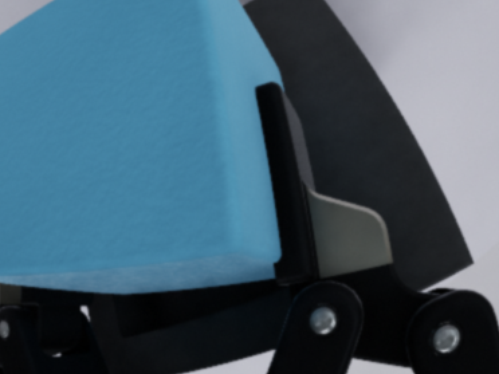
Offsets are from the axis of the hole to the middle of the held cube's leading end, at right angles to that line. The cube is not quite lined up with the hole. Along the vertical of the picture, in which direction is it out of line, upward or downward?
Upward

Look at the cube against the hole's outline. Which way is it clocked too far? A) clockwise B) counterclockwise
A

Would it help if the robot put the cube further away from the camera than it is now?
Yes
